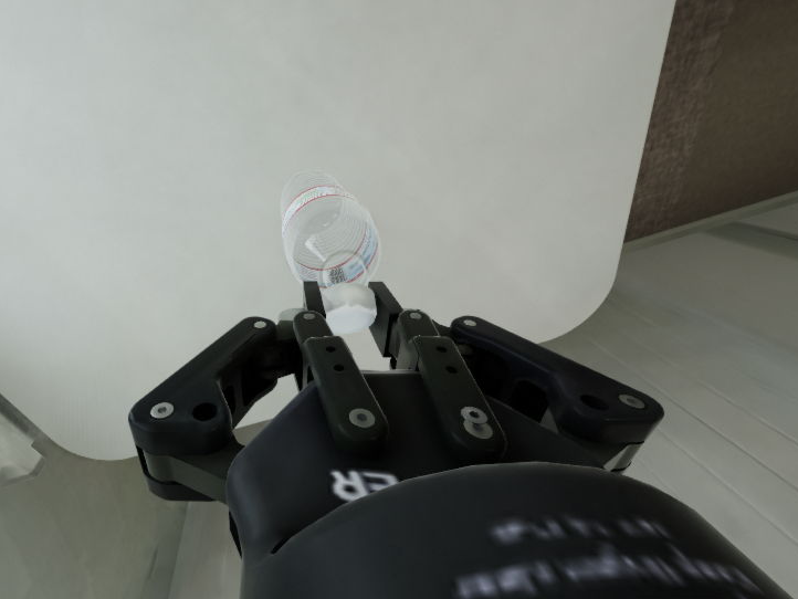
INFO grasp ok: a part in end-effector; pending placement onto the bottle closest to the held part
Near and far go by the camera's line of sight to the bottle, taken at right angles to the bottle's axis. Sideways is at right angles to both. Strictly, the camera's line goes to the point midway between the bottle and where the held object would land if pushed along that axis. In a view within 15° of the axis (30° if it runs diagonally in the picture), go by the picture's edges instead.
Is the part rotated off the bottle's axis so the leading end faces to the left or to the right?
Right
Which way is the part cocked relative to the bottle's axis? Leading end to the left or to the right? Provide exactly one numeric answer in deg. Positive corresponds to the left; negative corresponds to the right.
-12
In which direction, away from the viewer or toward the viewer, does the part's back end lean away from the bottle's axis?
Away
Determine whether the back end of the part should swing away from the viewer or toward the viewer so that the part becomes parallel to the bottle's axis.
Toward
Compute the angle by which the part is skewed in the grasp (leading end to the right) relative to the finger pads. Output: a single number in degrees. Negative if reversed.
-1
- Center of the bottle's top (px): [347, 281]
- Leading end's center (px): [344, 300]
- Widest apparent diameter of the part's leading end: 59 px
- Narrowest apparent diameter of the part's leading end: 33 px
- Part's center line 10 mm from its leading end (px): [347, 317]
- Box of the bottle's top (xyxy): [326, 261, 368, 300]
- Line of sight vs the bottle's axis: 28°
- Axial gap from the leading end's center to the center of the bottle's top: 17 mm
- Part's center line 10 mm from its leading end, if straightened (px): [348, 310]
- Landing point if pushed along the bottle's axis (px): [338, 284]
